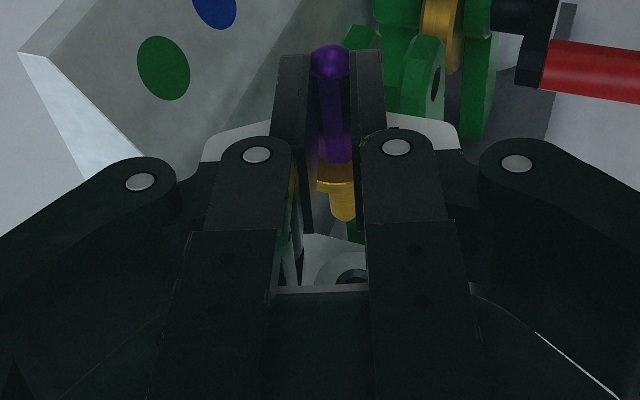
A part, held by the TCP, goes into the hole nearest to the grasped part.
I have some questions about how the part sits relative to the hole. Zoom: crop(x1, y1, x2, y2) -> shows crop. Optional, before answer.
crop(240, 130, 480, 370)
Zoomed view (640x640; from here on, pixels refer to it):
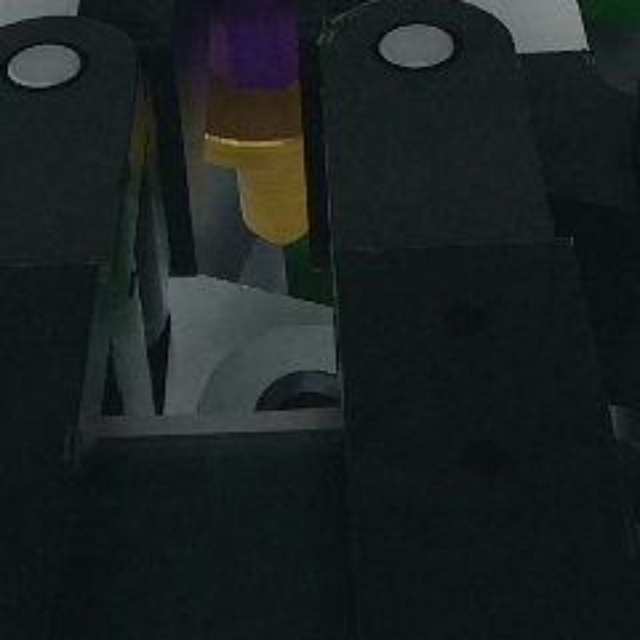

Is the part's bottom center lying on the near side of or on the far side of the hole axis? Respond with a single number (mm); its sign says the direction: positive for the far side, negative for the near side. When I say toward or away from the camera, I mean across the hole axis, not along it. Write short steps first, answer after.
Bottom at [282, 226], hole at [308, 416]
Gap along the axis ≈ 30.3 mm
Pushed straight in, it lands at [301, 386]
Its miss has a component of 30.1 px to the far side
Scale that way ≈ 7.39 px/mm
Offset = 30.1 / 7.39 = 4.1 mm
So: 4.1

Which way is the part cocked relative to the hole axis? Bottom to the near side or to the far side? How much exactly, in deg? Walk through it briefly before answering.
Bottom at [282, 226]
30 mm back along its center line: [262, 28]
If it were straight, that would be at [259, 24]
The difference has a component of 4.0 px to the near side
At about 7.94 px/mm, that's 4.0 / 7.94 = 0.5 mm
Its tail end leans asin(0.5 / 30) = 1° that way, so its bottom points to the far side
So: 1 degree to the far side

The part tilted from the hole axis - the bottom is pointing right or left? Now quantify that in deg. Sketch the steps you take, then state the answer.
Bottom at [282, 226]
30 mm back along its center line: [262, 28]
If it were straight, that would be at [259, 24]
The difference has a component of 3.0 px right
At about 11.0 px/mm, that's 3.0 / 11.0 = 0.3 mm
Its tail end leans asin(0.3 / 30) = 1° that way, so its bottom points left
So: 1 degree left

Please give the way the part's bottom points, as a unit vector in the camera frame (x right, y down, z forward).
[0.09, 0.61, 0.78]

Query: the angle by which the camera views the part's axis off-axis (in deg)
37

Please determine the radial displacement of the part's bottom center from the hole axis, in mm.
4.1
